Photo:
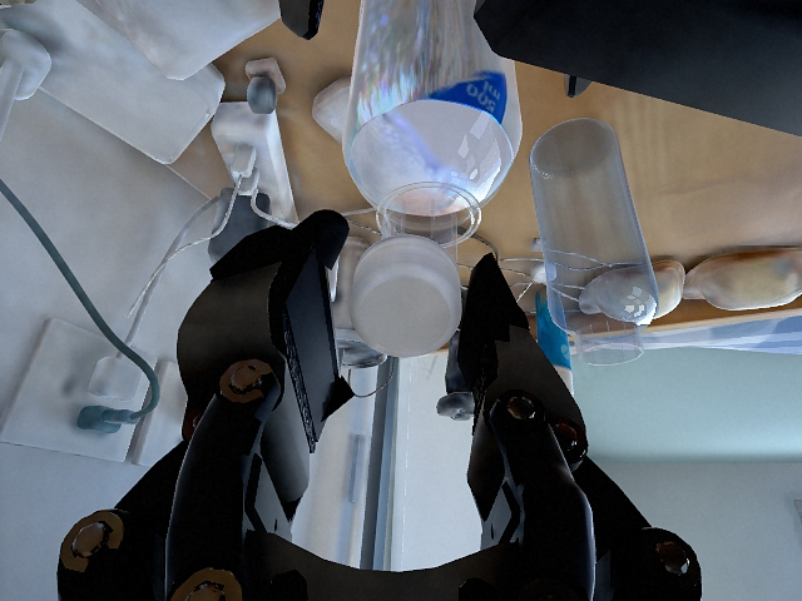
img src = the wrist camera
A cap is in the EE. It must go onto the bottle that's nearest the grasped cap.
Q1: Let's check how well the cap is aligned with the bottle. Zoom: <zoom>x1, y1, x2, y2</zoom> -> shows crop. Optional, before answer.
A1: <zoom>300, 160, 540, 400</zoom>
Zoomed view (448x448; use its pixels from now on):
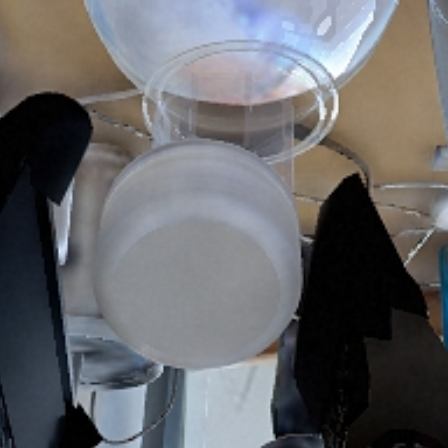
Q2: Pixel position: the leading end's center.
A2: (199, 227)
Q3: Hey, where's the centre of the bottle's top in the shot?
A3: (223, 183)
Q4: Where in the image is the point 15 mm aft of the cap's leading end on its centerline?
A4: (196, 283)
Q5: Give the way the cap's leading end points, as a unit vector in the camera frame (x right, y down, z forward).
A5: [0.04, -0.55, 0.84]
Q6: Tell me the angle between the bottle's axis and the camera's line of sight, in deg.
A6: 57°
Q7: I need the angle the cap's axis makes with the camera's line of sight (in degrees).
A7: 31°
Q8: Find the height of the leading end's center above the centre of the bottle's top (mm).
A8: 11.6 mm
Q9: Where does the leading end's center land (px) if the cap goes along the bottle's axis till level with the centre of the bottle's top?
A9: (202, 163)
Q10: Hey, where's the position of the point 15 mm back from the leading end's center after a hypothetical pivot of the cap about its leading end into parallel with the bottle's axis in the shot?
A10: (195, 317)
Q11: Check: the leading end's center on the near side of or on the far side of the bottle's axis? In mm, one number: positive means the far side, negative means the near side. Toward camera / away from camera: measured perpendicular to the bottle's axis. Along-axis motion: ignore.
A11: -5.7
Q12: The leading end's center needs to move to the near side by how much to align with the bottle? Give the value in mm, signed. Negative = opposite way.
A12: -5.7
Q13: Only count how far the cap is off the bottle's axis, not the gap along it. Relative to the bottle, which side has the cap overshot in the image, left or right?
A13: Left
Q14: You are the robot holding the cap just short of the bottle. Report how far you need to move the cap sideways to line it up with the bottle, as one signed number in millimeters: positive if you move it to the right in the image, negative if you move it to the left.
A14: +3.4 mm
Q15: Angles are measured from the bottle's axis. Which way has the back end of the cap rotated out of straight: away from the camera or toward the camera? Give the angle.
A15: Toward the camera, 29°
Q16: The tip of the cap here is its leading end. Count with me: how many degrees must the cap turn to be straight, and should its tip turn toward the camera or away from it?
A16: 29 degrees, toward the camera.
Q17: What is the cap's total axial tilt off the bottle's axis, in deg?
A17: 29°
